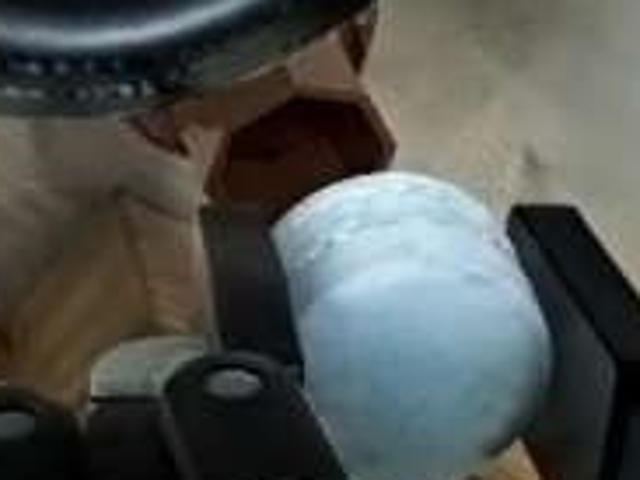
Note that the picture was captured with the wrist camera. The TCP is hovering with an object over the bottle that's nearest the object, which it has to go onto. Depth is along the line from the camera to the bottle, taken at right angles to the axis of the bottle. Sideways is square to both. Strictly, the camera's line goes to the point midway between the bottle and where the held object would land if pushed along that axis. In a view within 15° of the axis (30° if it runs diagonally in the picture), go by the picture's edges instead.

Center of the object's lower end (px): (379, 291)
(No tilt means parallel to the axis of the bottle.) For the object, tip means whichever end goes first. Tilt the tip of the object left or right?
Left
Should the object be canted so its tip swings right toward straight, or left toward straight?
Left
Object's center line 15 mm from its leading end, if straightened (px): (425, 383)
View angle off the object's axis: 31°
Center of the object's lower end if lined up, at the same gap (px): (363, 296)
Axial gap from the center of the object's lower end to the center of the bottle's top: 24.6 mm
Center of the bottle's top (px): (300, 168)
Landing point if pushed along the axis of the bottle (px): (315, 163)
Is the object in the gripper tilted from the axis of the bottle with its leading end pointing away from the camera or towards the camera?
Away
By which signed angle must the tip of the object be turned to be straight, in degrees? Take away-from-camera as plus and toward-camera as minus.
-14°
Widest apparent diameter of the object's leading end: 271 px
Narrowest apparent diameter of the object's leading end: 229 px
